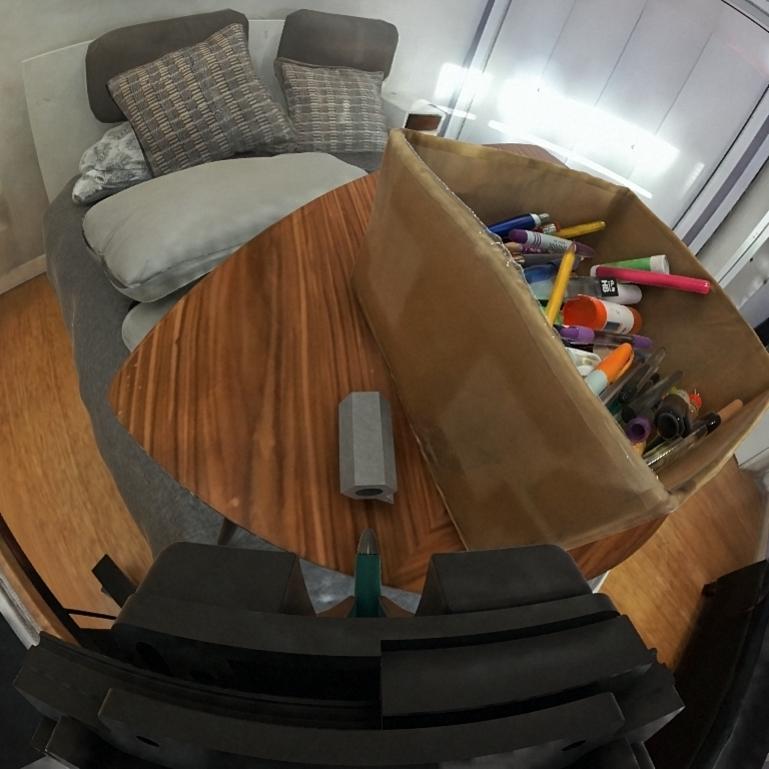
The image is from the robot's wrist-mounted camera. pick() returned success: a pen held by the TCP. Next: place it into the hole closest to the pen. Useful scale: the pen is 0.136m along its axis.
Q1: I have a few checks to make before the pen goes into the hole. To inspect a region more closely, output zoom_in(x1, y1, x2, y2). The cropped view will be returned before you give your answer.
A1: zoom_in(270, 450, 460, 640)
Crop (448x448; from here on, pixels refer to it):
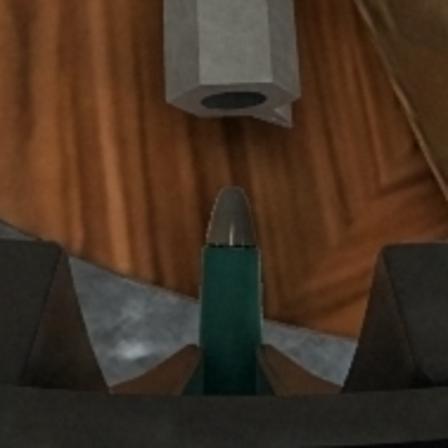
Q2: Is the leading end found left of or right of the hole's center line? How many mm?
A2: Left, 1.1 mm
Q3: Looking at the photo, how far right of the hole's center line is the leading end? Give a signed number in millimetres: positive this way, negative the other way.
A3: -1.1
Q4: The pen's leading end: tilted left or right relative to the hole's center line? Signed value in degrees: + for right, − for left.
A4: 4
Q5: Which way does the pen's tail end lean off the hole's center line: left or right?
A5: Left
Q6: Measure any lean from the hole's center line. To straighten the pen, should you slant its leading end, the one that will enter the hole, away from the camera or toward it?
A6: away
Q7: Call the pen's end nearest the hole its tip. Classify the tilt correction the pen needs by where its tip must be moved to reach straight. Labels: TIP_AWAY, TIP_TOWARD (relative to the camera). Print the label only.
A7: TIP_AWAY
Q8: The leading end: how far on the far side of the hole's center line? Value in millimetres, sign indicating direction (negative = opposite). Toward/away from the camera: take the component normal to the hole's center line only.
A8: 1.9
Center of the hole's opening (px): (233, 100)
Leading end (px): (232, 187)
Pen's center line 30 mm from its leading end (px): (230, 355)
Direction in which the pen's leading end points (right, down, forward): [0.00, -0.91, 0.41]
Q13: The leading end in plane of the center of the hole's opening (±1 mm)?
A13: No
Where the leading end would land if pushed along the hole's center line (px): (227, 104)
